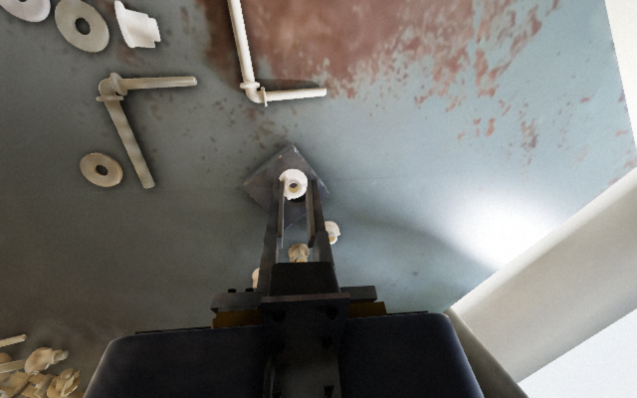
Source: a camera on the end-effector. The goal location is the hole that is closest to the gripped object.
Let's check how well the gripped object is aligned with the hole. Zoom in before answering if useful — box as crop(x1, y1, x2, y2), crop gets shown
crop(240, 140, 340, 240)
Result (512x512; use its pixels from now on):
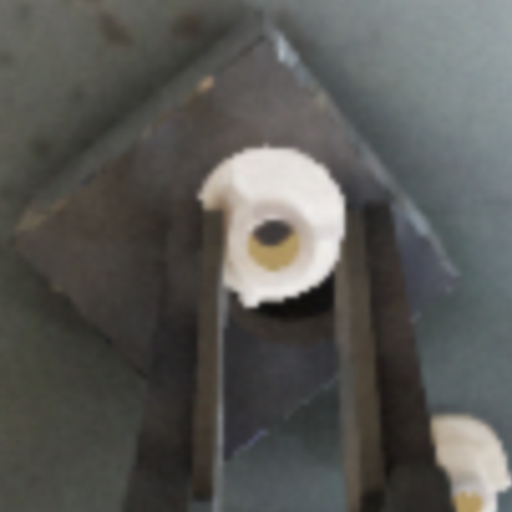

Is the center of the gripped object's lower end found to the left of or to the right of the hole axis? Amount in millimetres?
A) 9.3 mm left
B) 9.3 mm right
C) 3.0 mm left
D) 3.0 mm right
C

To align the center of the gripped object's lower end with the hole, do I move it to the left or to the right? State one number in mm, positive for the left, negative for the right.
-3.0

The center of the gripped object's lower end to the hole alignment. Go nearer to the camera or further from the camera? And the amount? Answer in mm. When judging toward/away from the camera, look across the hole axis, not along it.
10.7 mm further

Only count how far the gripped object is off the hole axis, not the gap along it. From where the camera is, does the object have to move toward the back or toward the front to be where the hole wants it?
back

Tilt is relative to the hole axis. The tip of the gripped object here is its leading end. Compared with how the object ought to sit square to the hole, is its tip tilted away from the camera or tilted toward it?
Away from the camera

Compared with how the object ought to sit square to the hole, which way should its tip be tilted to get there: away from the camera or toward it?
Toward it

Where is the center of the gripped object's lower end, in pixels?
[271, 222]

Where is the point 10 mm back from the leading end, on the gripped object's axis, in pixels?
[272, 234]

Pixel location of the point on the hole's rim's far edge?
[307, 345]

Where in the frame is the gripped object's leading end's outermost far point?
[281, 294]

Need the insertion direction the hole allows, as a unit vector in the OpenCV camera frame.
[-0.15, -0.38, 0.91]

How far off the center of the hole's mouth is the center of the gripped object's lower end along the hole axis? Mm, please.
5.4 mm

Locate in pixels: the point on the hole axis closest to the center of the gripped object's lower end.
[298, 282]

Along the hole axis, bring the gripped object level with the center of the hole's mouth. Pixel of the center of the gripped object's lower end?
[269, 212]

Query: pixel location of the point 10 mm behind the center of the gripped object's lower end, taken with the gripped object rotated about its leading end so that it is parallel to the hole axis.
[273, 243]
